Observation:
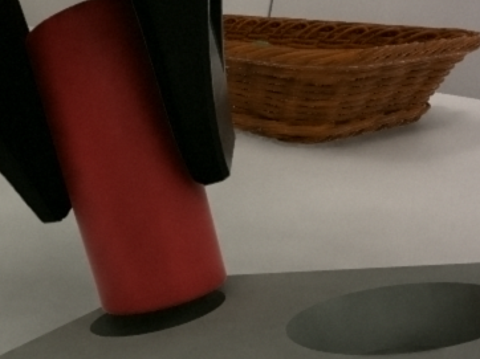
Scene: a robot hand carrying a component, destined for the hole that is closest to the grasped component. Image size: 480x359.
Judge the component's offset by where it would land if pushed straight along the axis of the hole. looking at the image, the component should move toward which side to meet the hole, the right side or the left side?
the left side
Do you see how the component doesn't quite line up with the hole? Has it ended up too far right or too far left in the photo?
It's ended up too far right.
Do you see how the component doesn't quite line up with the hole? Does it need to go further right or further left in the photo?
It needs to go further left.
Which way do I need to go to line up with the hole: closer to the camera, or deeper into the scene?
Closer to the camera.
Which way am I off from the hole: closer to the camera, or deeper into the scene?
Deeper into the scene.
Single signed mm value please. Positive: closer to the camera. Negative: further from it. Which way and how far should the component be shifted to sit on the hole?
6
